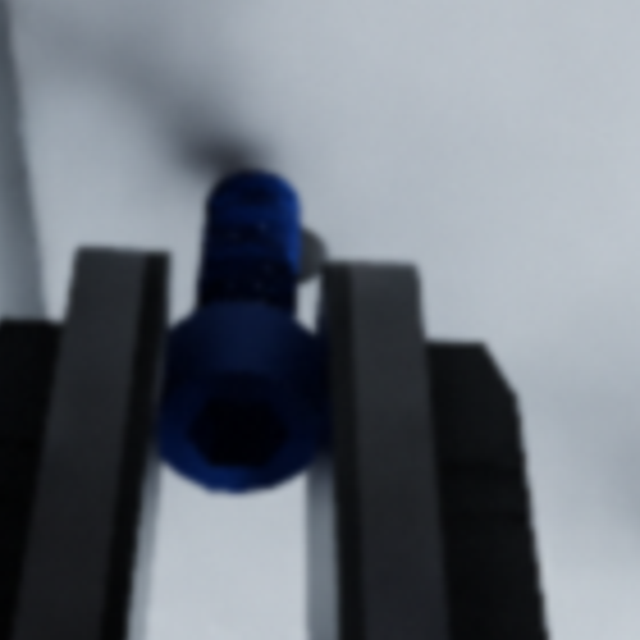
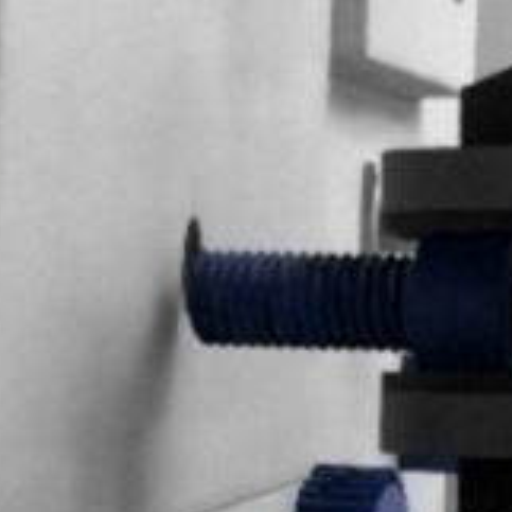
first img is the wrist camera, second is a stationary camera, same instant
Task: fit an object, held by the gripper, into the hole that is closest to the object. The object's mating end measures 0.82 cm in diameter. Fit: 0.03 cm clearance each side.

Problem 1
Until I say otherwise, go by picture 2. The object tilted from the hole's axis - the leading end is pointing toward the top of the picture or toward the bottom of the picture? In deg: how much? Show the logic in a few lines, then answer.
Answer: Leading end at (203, 297)
20 mm back along its center line: (429, 303)
If it were straight, that would be at (439, 307)
The difference has a component of 3.1 px toward the top of the picture
At about 11.98 px/mm, that's 3.1 / 11.98 = 0.3 mm
Its tail end leans asin(0.3 / 20) = 1° that way, so its leading end points toward the bottom of the picture
Answer: 1° down

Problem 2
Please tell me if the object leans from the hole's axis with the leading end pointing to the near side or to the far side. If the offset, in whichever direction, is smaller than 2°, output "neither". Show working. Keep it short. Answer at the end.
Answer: If it were straight, the object would be seen about 79° from end-on
It's seen about 69° from end-on
Its tail end leans 79 - 69 = 10° to the near side, so its leading end points to the far side
Answer: Far side

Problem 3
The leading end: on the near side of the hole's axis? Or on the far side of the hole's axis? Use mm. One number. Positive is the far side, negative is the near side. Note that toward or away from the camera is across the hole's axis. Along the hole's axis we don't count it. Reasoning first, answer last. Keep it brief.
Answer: Picture 2: leading end at (203, 297), hole at (192, 268)
Picture 1: leading end at (253, 206), hole at (278, 255)
Let g be the gap along the axis, d the offset away from picture 2's camera, and s the offset downward in picture 2
s ≈ 2.5 mm
In picture 2 it looks 1.0 mm out along the axis: 0.98 g + 0.19 d = 1.0
In picture 1 it looks -4.1 mm out along the axis: 0.76 g + 0.65 d = -4.1
Solving: g = 2.9 mm, d = -9.7 mm
Answer: -9.7

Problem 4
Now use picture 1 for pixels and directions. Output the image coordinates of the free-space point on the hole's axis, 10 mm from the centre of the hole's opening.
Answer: (272, 340)

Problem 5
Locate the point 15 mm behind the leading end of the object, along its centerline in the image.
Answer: (244, 319)

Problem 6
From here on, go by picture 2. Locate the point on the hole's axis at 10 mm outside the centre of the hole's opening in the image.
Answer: (305, 273)

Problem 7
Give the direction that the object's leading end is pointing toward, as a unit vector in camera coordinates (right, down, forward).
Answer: [-0.89, -0.02, 0.46]

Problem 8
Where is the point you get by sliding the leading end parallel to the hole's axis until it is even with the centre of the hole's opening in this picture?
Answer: (170, 296)

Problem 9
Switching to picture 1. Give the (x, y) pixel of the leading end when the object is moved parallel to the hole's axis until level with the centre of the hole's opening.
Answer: (255, 182)
